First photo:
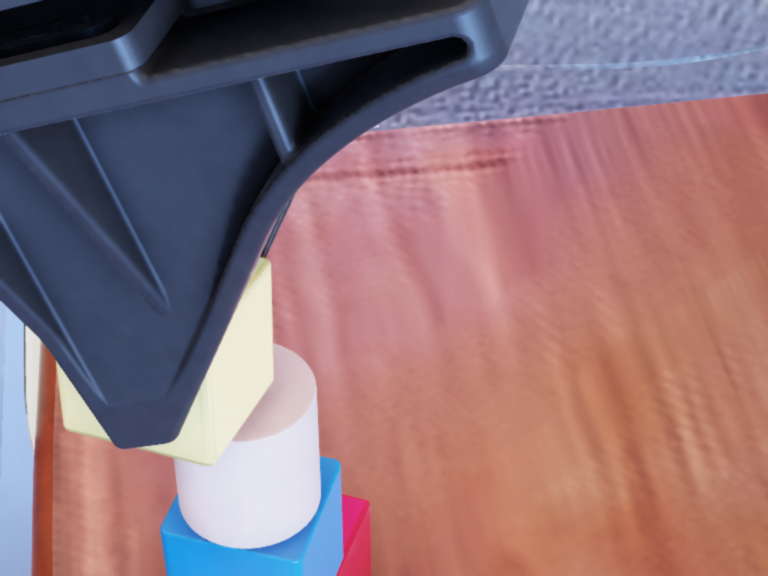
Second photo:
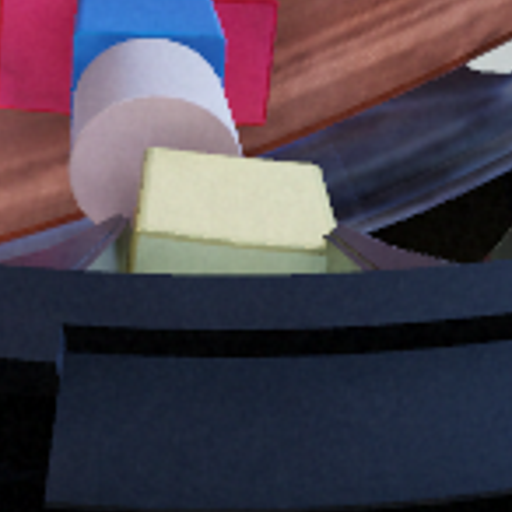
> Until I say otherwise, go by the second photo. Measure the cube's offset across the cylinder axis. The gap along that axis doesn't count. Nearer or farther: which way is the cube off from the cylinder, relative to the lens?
Farther

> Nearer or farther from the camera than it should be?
farther

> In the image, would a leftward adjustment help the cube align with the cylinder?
Yes

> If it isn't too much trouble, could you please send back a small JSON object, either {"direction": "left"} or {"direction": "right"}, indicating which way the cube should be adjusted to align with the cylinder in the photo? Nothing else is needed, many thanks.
{"direction": "left"}

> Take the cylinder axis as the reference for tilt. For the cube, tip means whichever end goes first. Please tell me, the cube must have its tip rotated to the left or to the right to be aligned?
To the left.

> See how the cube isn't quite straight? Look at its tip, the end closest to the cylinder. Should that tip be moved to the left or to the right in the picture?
Left

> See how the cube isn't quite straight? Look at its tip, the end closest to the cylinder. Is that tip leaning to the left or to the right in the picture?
Right
